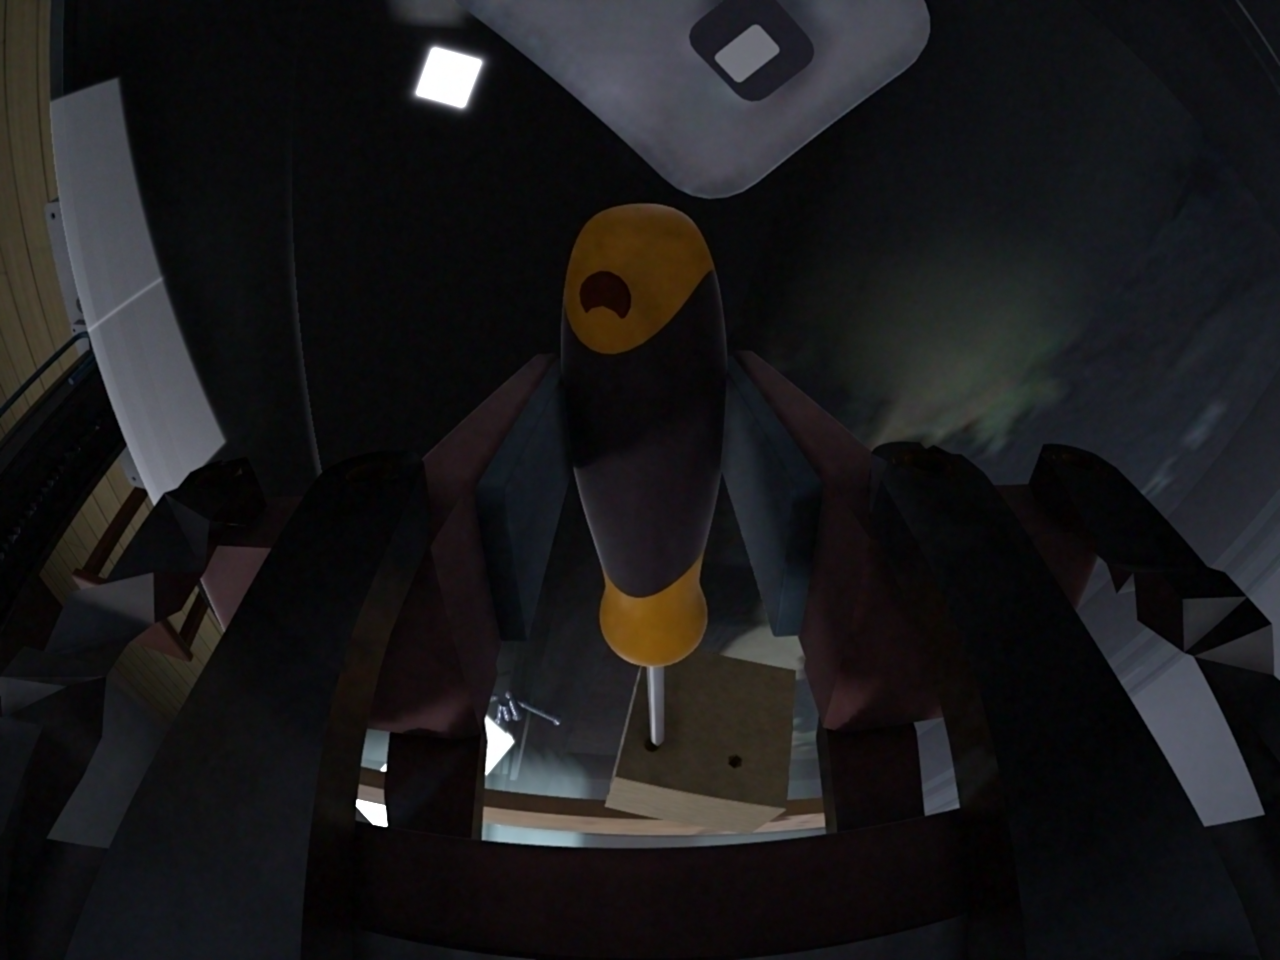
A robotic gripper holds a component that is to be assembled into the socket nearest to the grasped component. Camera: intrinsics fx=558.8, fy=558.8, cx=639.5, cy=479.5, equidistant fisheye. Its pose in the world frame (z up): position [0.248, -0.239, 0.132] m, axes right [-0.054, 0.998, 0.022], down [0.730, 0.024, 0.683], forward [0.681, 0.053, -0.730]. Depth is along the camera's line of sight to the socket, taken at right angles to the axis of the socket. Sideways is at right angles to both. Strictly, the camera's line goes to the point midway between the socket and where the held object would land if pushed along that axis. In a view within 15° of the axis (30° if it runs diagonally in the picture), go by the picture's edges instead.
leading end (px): (657, 743)
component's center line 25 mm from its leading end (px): (657, 719)
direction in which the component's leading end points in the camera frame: [0.03, 0.75, 0.66]
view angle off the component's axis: 22 deg
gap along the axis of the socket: 2 mm
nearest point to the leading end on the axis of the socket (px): (652, 743)
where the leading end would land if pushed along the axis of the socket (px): (657, 745)

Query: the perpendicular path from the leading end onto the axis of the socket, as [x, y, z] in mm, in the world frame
[-0.2, -2.1, -0.1]

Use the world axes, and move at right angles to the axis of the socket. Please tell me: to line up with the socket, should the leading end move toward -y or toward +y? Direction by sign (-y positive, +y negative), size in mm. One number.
2

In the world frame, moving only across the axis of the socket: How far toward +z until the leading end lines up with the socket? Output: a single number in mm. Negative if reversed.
0

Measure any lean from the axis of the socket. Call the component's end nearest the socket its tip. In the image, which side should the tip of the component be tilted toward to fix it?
Left

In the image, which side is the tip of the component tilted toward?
Right
